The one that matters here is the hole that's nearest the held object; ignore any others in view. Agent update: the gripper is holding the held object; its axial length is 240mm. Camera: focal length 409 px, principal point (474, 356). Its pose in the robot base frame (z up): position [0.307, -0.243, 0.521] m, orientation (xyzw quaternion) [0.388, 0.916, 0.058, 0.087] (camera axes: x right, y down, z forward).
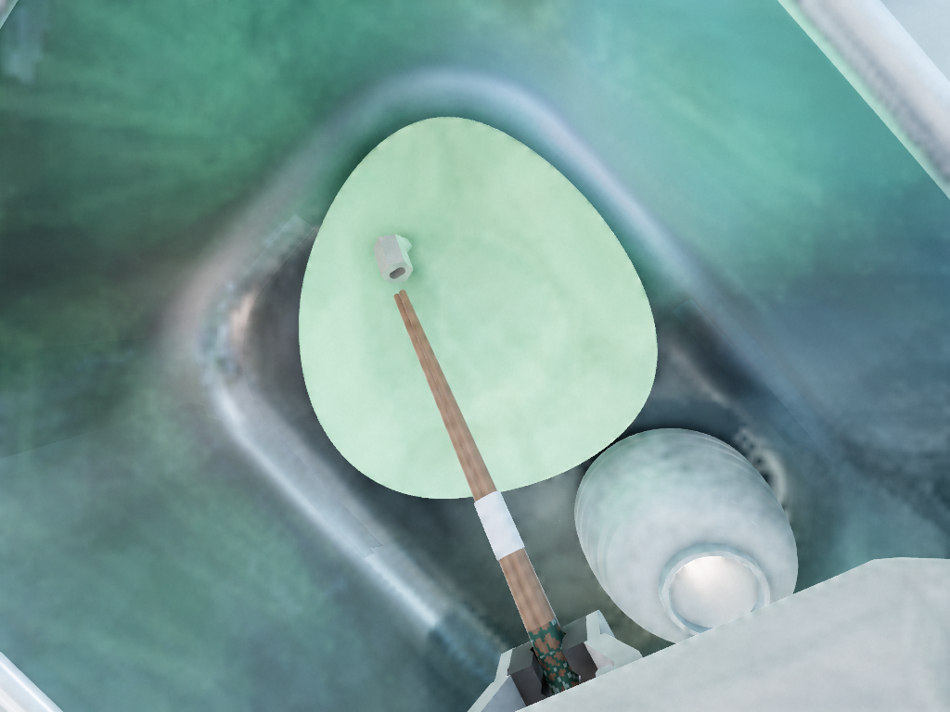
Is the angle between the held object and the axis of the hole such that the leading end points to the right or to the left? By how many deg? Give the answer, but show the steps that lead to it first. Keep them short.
Leading end at (399, 293)
50 mm back along its center line: (430, 366)
If it were straight, that would be at (423, 368)
The difference has a component of 7.2 px to the right
At about 2.04 px/mm, that's 7.2 / 2.04 = 3.5 mm
Its back end leans asin(3.5 / 50) = 4° that way, so its leading end points to the left
Answer: Left, 4°
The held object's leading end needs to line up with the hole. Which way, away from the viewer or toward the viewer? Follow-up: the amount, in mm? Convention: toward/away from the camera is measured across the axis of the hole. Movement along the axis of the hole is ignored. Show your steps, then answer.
Leading end at (399, 293), hole at (397, 273)
Gap along the axis ≈ 17.8 mm
Pushed straight in, it lands at (391, 270)
Its miss has a component of 4.1 px toward the viewer
Scale that way ≈ 1.23 px/mm
Offset = 4.1 / 1.23 = 3.3 mm
Answer: Away, 3.3 mm
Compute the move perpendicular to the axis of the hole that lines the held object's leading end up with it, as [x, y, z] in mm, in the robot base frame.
[-0.5, 2.6, -3.3]
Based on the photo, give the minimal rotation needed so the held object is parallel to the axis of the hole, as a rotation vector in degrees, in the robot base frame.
[2, 2, -3]
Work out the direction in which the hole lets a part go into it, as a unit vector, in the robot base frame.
[-0.25, -0.78, -0.57]
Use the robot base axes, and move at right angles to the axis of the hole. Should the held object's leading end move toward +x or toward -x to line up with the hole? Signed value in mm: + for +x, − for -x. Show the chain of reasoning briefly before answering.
Move to the right ≈ 2.6 mm, along [-0.84, 0.47, -0.28]
Move away from the viewer ≈ 3.3 mm, along [0.49, 0.41, -0.77]
x: 2.6 × -0.84 + 3.3 × 0.49 = -0.6 mm
Answer: -0.6
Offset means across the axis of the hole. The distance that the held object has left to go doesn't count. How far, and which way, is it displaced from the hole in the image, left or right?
2.6 mm left
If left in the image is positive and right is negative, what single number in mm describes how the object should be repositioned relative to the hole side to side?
-2.6 mm
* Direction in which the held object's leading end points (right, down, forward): [-0.39, -0.79, 0.47]
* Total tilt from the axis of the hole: 4°
